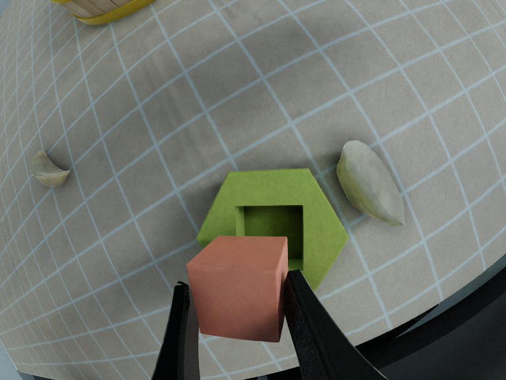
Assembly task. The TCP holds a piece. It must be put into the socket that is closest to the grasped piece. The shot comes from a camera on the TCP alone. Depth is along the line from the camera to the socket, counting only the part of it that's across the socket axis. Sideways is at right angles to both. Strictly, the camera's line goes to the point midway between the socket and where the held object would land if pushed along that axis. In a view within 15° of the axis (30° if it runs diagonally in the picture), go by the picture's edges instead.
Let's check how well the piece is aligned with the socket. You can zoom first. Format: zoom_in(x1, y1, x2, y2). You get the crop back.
zoom_in(150, 160, 340, 350)
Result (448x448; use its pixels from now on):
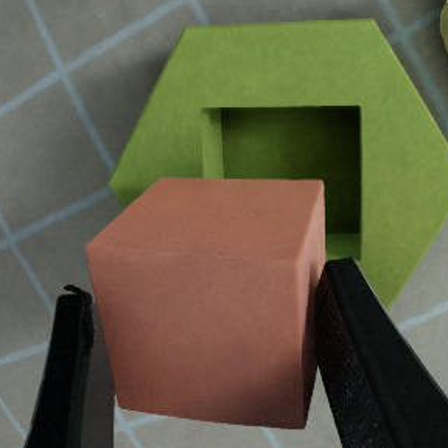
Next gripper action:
Swing the piece's back end 8° nearer to the camera, pivoting on its leading end. Move the piece 0.5 mm to the right and 14.7 mm nearer to the camera. Then push it straight in.
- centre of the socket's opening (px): (281, 186)
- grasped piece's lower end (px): (245, 253)
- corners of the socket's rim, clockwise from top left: (200, 107), (361, 104), (361, 262), (207, 260)
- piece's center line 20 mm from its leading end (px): (220, 301)
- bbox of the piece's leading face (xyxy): [159, 176, 327, 324]
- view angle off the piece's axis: 30°
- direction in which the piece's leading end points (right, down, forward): [0.23, -0.16, 0.96]
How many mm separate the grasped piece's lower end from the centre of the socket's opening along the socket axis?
Hard to tell when looking along the axis: roughly 2 to 16 mm. A look from the side would settle it.
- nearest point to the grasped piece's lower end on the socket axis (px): (277, 196)
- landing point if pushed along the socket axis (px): (251, 240)
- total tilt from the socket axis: 8°
